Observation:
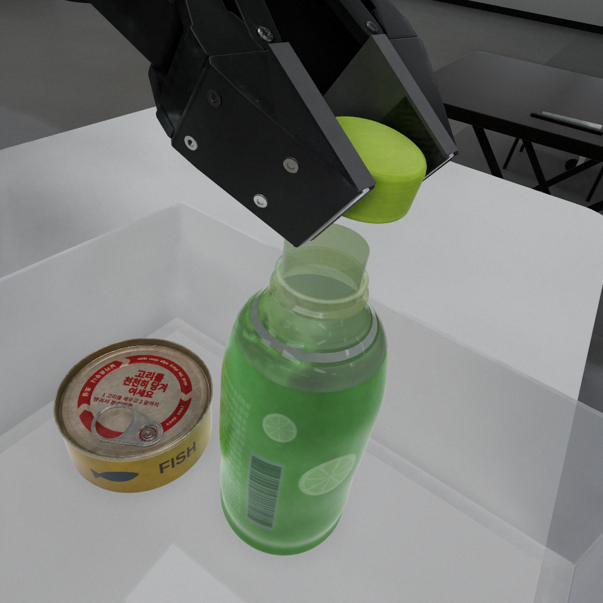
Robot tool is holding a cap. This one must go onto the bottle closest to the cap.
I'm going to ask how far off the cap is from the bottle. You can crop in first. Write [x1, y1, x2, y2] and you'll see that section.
[220, 100, 480, 360]
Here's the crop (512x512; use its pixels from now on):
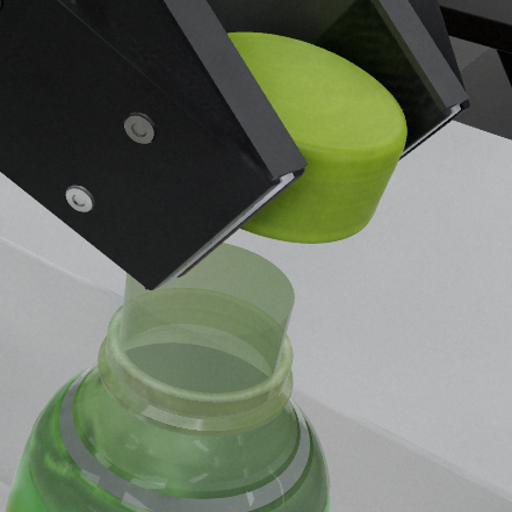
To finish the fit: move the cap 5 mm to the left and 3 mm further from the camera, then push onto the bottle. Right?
Not yet. Tilt the cap's rear end 8° to the left and 5° further from the camera, pivoting on its bottom. Then make that move, and push it straight on.
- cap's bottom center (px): x=268, y=171
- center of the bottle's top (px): x=210, y=284
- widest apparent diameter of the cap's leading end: 227 px
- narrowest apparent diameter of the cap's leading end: 118 px
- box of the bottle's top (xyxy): [126, 239, 294, 335]
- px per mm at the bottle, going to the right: 6.6
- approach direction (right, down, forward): [-0.12, 0.76, 0.64]
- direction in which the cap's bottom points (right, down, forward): [-0.24, 0.66, 0.71]
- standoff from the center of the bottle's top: 21 mm
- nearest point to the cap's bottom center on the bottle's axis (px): x=234, y=153
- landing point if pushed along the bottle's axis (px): x=240, y=302
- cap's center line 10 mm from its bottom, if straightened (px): x=283, y=98
